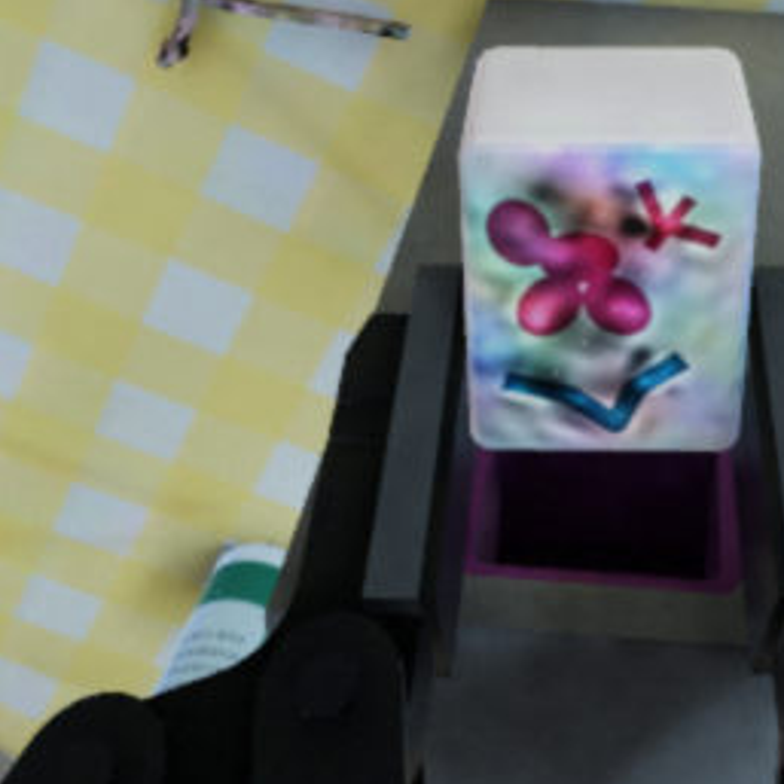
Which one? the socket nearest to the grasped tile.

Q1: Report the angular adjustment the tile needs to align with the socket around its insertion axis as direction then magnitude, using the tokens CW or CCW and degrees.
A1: CW 4
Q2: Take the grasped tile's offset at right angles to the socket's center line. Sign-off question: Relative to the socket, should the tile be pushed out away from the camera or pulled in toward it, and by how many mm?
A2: Out away from the camera, 3.6 mm
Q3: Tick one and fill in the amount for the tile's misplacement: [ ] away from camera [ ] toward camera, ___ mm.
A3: Toward camera, 3.6 mm
